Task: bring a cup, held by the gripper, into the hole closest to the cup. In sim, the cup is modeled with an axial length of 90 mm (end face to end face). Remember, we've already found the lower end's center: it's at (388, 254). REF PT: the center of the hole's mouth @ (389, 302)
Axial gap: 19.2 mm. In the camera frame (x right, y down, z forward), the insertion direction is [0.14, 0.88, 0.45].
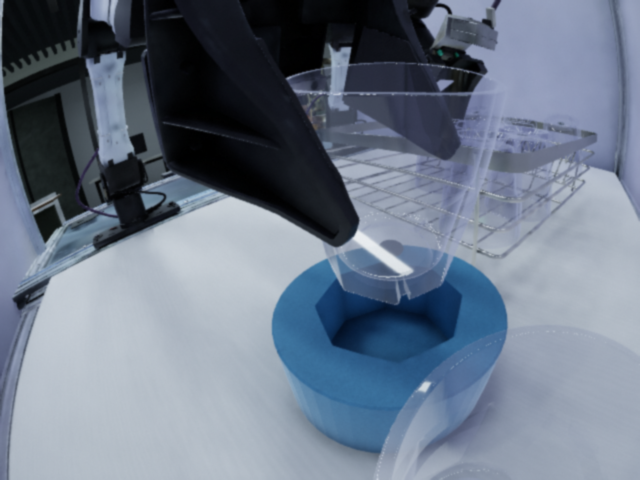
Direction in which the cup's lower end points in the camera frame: [0.12, 0.75, 0.65]
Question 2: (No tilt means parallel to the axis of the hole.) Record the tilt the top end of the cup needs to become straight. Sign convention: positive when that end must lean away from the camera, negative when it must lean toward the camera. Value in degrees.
13.1°
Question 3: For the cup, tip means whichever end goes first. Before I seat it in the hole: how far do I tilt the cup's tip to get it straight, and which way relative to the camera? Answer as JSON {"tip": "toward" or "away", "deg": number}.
{"tip": "toward", "deg": 13.1}
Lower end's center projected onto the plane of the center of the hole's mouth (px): (389, 283)
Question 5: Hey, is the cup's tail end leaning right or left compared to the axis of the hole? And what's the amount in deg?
Right, 3.5°
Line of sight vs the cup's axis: 46.1°
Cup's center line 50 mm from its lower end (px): (391, 167)
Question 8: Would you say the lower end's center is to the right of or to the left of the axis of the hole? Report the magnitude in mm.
0 mm
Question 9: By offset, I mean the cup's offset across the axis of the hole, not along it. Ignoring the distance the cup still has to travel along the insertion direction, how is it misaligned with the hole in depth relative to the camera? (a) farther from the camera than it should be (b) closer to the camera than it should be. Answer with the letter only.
a
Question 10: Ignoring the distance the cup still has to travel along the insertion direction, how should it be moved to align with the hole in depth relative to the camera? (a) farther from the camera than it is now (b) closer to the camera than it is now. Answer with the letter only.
b
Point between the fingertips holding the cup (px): (427, 166)
